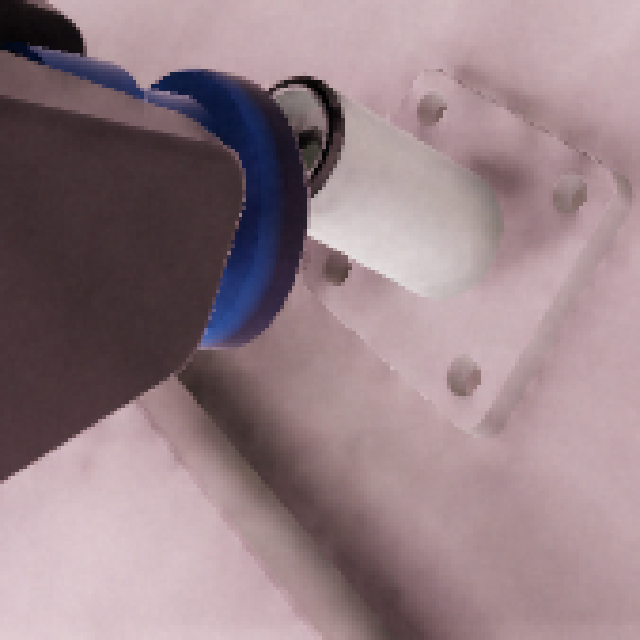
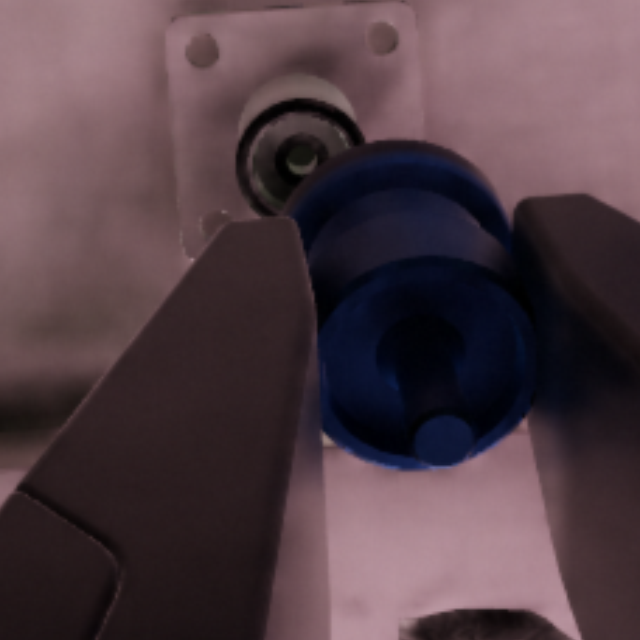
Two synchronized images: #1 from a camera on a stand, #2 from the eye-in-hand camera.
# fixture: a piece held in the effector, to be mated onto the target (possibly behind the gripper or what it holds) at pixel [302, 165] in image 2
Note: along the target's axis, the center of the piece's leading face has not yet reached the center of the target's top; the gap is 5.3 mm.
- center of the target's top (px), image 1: [282, 139]
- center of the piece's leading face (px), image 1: [225, 208]
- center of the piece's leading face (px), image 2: [391, 245]
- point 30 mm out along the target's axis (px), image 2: [316, 264]
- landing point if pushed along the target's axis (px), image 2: [385, 229]
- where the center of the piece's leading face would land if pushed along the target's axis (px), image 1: [292, 244]
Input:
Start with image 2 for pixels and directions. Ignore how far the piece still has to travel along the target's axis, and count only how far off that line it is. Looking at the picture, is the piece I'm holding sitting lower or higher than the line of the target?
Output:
lower
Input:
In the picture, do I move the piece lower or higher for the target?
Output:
Move it higher in the picture.
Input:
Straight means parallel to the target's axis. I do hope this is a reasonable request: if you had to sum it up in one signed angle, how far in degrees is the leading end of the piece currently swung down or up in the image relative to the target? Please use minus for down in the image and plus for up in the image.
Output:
+15°
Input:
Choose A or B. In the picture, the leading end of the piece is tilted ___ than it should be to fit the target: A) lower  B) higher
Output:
B
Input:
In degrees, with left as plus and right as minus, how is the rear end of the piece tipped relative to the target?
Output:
-3°
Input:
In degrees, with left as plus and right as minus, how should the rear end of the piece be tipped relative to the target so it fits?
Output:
+3°
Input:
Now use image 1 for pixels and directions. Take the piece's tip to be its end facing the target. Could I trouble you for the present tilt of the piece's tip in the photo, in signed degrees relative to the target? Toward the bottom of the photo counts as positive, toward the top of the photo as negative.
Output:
-15°
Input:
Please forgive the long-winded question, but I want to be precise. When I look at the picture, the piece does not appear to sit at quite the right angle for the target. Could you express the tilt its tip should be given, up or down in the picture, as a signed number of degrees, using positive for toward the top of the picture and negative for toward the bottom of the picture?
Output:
-15°
